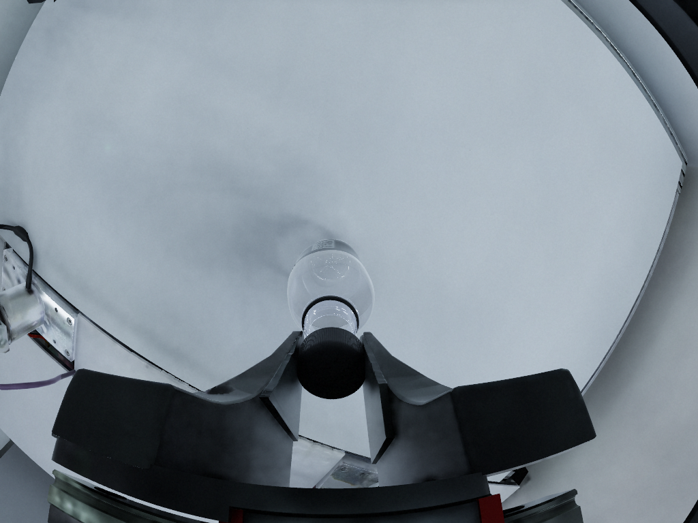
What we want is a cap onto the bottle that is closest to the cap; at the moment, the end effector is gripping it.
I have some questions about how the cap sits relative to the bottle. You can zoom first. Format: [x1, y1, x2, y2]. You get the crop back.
[270, 280, 400, 410]
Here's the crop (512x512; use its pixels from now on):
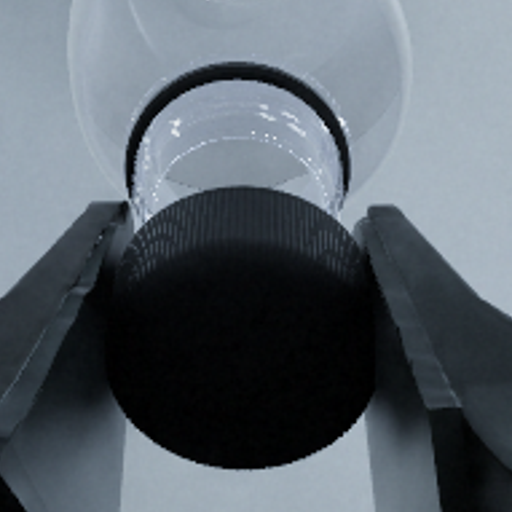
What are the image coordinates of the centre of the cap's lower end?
(243, 300)
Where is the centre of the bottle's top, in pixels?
(238, 219)
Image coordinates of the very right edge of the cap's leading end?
(373, 298)
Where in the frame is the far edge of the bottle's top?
(240, 304)
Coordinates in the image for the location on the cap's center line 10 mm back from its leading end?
(242, 347)
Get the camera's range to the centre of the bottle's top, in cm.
15.1 cm
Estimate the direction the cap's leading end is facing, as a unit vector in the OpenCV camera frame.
[-0.04, -0.23, 0.97]
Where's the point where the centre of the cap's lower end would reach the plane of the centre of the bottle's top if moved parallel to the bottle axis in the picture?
(242, 242)
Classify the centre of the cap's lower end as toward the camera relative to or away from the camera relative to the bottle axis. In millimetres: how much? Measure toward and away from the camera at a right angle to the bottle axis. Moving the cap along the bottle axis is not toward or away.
Away, 3.2 mm
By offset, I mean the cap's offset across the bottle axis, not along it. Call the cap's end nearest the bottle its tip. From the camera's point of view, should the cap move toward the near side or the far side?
Toward the near side.
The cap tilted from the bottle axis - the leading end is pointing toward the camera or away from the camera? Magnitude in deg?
0 degrees
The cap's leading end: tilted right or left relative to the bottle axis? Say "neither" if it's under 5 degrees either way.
neither
